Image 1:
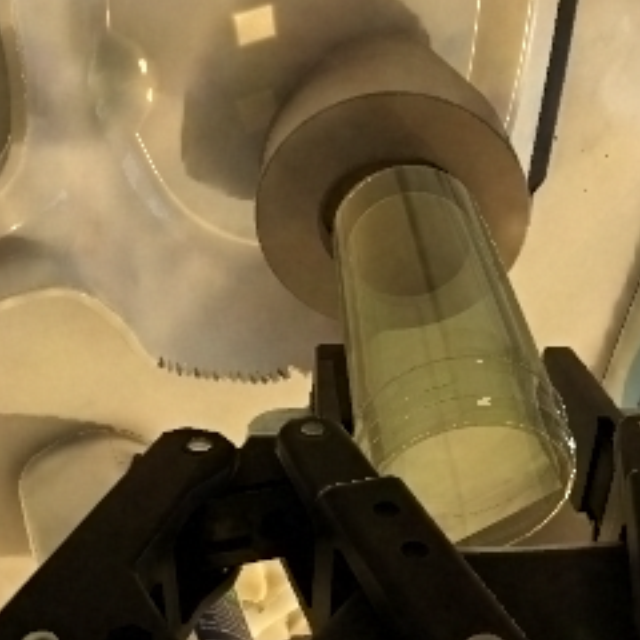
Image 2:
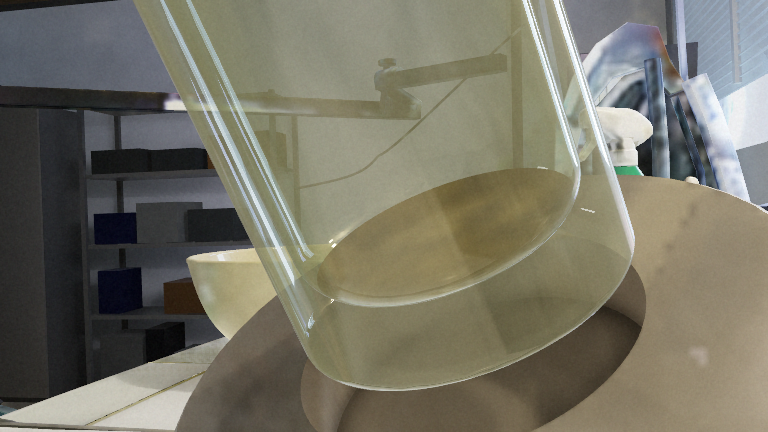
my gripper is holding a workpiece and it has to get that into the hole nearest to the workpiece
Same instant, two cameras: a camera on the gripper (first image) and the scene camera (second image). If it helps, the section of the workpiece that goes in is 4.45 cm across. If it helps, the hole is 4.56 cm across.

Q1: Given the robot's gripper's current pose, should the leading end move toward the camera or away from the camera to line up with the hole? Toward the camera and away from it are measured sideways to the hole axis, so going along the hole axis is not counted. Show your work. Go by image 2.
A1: Image 2: leading end at [466, 290], hole at [463, 327]
Image 1: leading end at [406, 230], hole at [393, 222]
Let g be the gap along the axis, d the offset away from image 2's camera, and s the offset to the right in image 2
s ≈ 2.1 mm
In image 2 it looks 4.3 mm out along the axis: 0.85 g + 0.53 d - 0.01 s = 4.3
In image 1 it looks 3.6 mm across the axis (right is positive): 0.98 d + 0.2 s = 3.6
Solving: g = 3.1 mm, d = 3.2 mm
Answer: Toward
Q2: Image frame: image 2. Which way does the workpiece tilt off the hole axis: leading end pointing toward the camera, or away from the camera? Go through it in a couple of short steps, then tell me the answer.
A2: Leading end at [466, 290]
30 mm back along its center line: [382, 77]
If it were straight, that would be at [385, 80]
The difference has a component of 3.9 px away from the camera
At about 1.84 px/mm, that's 3.9 / 1.84 = 2.1 mm
Its rear end leans asin(2.1 / 30) = 4° that way, so its leading end points toward the camera
Answer: Toward
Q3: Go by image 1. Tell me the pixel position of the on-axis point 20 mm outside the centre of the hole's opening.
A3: [397, 259]
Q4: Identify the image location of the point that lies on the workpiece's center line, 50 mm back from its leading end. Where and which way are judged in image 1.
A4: [432, 333]
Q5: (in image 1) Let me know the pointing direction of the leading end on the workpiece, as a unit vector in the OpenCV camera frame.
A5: [0.00, -0.59, 0.81]
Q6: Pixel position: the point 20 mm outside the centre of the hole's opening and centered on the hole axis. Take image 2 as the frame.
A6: [410, 192]
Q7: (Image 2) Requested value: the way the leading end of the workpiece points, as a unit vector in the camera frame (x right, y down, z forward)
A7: [0.37, 0.88, 0.31]
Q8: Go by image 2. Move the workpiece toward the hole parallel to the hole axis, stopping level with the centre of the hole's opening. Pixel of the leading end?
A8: [473, 309]
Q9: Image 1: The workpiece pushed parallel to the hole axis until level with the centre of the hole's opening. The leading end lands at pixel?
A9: [406, 225]
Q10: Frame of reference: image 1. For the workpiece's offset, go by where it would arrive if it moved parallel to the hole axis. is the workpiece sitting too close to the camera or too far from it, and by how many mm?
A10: too far from the camera, 1.4 mm
